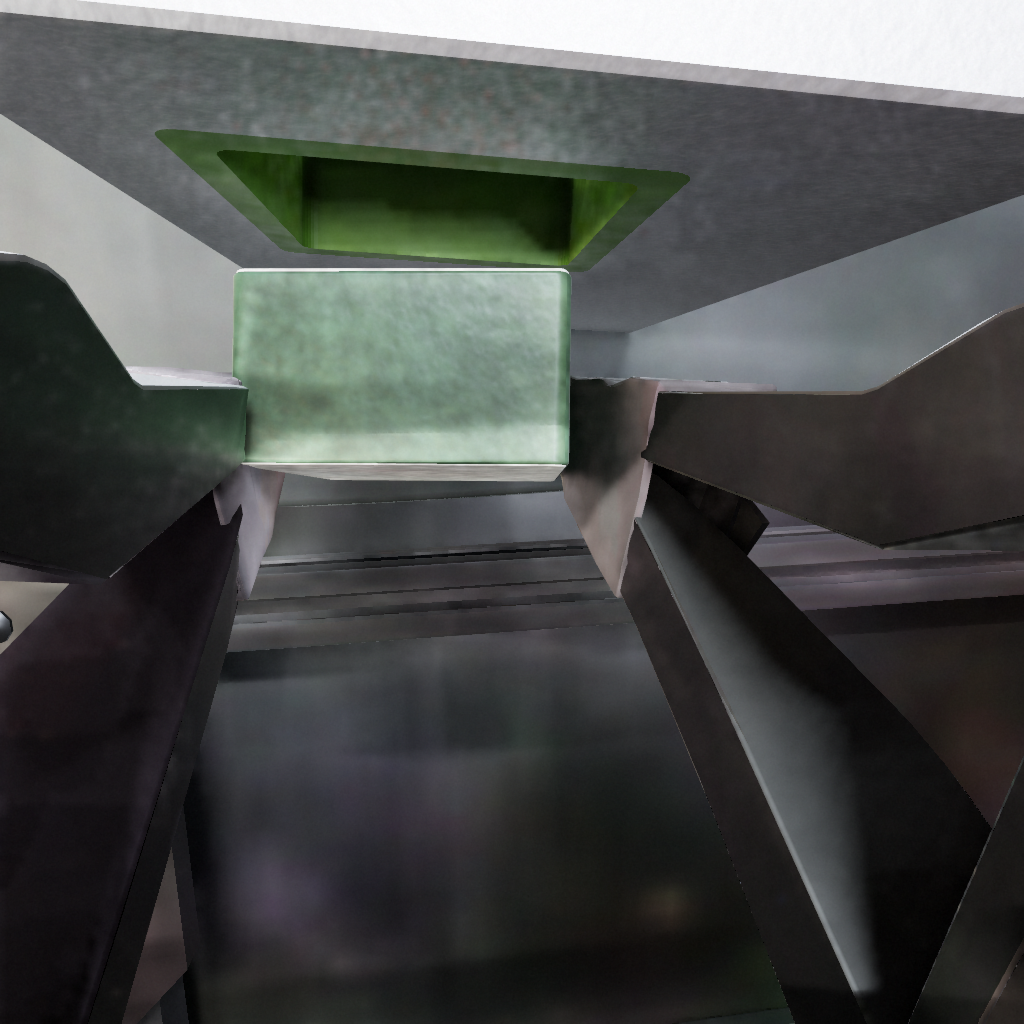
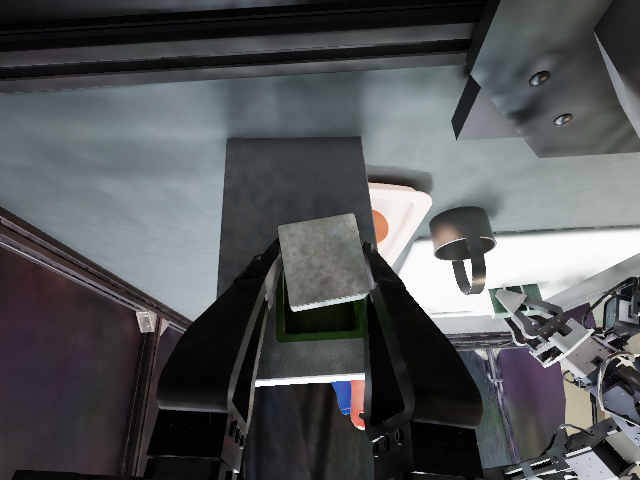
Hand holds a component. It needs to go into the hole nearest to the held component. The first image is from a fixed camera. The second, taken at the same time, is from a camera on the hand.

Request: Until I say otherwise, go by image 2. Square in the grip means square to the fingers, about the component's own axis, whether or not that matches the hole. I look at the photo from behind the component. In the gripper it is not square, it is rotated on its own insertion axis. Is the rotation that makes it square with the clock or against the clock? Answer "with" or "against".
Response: with
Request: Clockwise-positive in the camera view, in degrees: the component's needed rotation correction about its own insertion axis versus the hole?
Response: 7.4°
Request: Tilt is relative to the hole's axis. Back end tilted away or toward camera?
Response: toward
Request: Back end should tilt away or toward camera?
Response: away
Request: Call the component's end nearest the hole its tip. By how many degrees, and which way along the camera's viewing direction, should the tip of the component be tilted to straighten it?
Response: 9.5° toward the camera
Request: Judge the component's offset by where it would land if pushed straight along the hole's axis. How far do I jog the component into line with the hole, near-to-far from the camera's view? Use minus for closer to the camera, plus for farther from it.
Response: -10.6 mm
